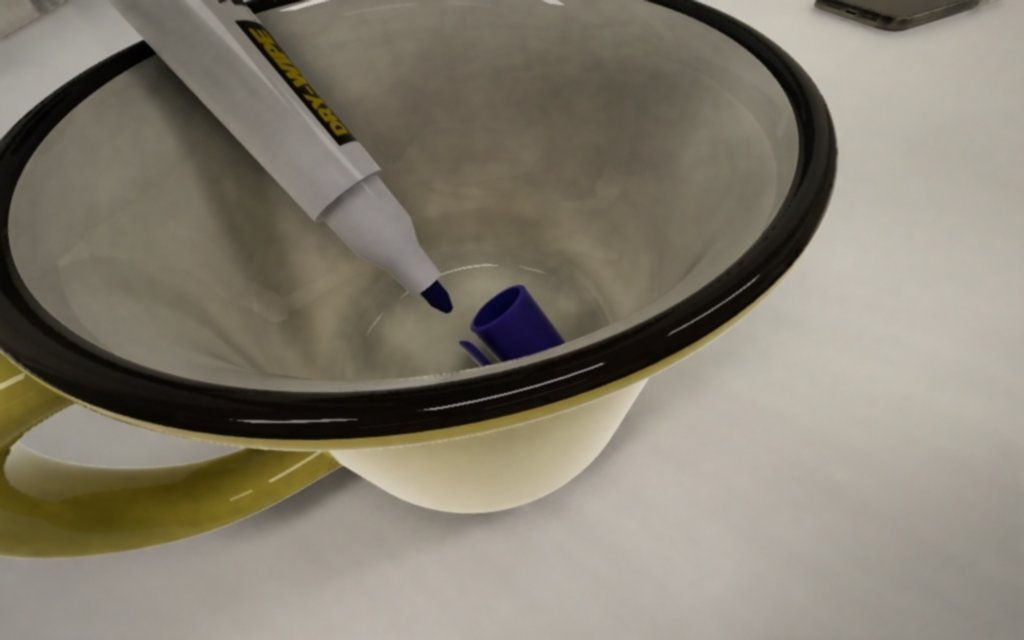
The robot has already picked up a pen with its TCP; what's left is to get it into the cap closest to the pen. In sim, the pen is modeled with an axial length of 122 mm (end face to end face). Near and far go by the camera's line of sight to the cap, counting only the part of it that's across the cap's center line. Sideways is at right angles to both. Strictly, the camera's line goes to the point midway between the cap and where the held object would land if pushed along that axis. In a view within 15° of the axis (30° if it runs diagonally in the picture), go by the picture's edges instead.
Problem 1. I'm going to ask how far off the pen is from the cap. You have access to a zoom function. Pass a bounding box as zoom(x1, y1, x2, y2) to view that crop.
zoom(330, 150, 590, 410)
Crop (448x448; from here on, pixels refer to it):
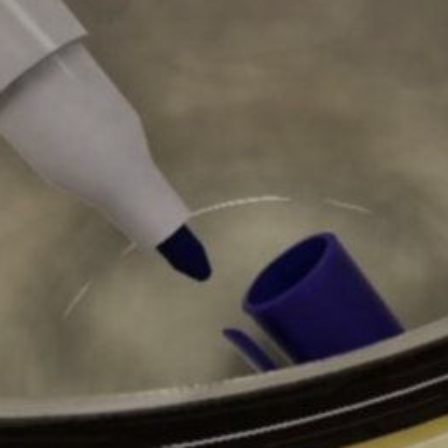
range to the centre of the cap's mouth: 8.1 cm
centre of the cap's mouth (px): (286, 270)
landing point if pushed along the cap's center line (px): (242, 318)
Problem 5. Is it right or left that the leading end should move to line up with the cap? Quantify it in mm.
right, 8.3 mm
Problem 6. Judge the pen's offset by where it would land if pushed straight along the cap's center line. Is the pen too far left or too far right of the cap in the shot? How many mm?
Left, 8.3 mm
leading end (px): (208, 279)
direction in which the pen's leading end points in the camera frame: [0.58, 0.73, 0.36]
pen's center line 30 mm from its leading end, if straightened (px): (21, 69)
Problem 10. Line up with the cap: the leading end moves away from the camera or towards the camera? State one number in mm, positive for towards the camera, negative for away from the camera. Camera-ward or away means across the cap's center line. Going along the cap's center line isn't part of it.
-3.3
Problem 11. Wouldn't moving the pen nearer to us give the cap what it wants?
No
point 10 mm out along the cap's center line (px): (238, 211)
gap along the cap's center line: 6.7 mm
